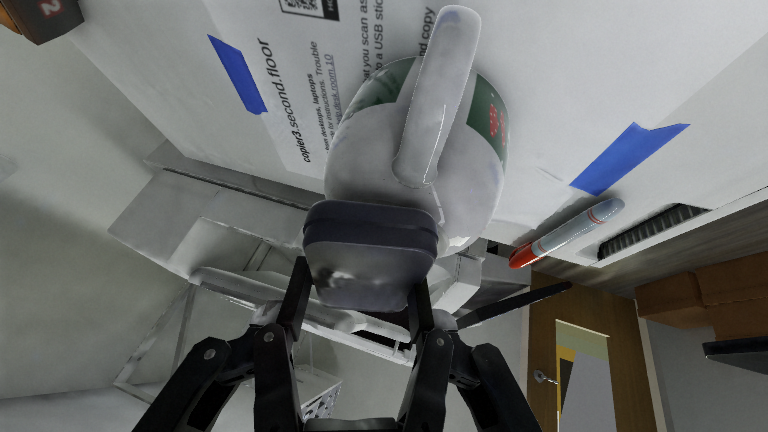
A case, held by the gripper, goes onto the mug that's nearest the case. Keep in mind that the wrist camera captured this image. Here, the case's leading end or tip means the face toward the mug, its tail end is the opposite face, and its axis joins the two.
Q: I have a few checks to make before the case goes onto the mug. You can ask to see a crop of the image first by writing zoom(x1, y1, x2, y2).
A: zoom(260, 90, 510, 340)
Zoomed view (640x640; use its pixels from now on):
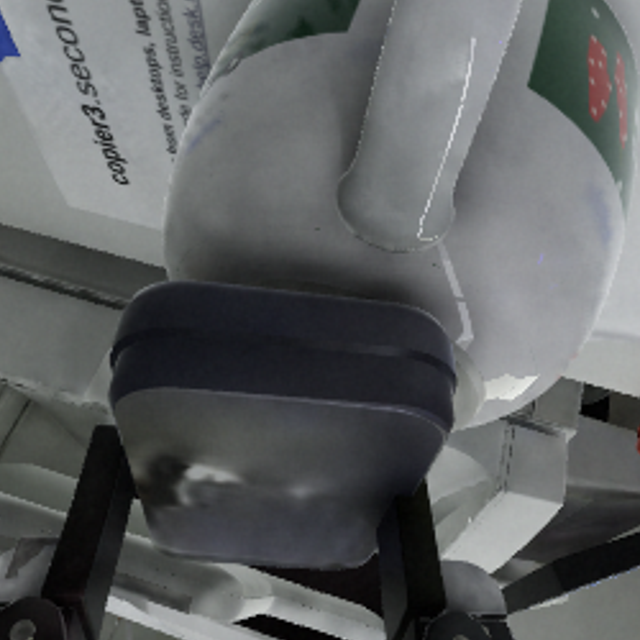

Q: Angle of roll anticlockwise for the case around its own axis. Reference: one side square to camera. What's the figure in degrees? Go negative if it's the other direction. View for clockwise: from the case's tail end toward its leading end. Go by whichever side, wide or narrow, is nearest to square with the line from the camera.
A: -3

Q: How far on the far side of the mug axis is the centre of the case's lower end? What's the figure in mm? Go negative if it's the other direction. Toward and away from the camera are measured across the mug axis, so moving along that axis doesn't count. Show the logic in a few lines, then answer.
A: Leading end at (277, 418), mug at (336, 376)
Gap along the axis ≈ 13.1 mm
Pushed straight on, it lands at (295, 369)
Its miss has a component of 7.3 px further from the camera
Scale that way ≈ 1.72 px/mm
Offset = 7.3 / 1.72 = 4.2 mm
Final answer: 4.2

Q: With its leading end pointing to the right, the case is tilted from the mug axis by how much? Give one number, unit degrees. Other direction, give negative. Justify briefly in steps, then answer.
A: Leading end at (277, 418)
20 mm back along its center line: (272, 502)
If it were straight, that would be at (247, 501)
The difference has a component of 24.5 px to the right
At about 4.65 px/mm, that's 24.5 / 4.65 = 5.3 mm
Its tail end leans asin(5.3 / 20) = 15° that way, so its leading end points to the left
Final answer: -15

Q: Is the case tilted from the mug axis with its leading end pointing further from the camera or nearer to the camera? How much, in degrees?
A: Further, 9 deg

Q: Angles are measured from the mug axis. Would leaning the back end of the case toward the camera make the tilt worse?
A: Yes

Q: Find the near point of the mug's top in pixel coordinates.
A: (365, 307)

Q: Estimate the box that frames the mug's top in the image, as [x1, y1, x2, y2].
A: [203, 290, 479, 439]

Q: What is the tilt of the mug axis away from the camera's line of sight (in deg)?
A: 65 deg

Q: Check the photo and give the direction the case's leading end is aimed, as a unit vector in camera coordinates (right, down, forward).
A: [0.02, -0.81, 0.59]
